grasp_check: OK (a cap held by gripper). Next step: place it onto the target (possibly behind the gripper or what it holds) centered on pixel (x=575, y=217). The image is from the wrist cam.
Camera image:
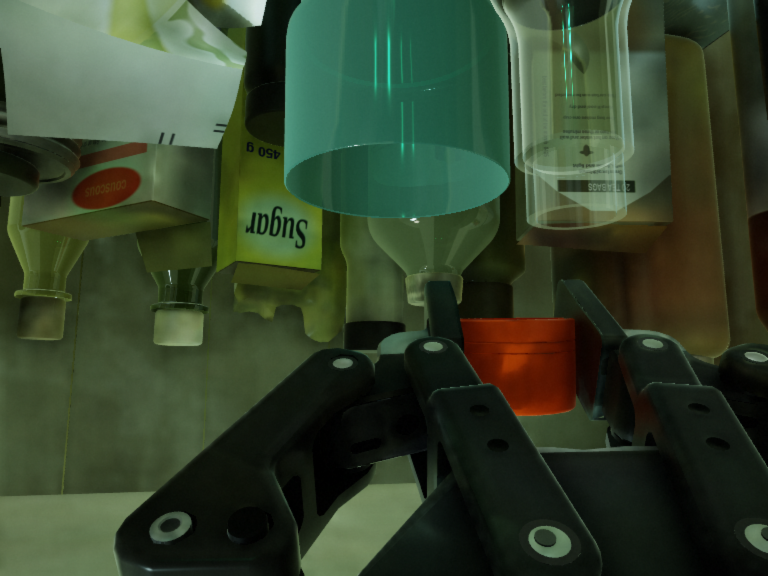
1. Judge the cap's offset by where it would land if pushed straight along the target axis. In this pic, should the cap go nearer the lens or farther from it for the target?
Farther
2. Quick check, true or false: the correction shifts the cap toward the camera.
False
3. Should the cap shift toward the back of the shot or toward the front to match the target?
Toward the back
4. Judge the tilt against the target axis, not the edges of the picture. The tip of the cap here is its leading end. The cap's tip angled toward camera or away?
toward
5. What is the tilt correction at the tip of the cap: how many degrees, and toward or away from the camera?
7° away from the camera
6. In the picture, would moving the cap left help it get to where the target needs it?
No
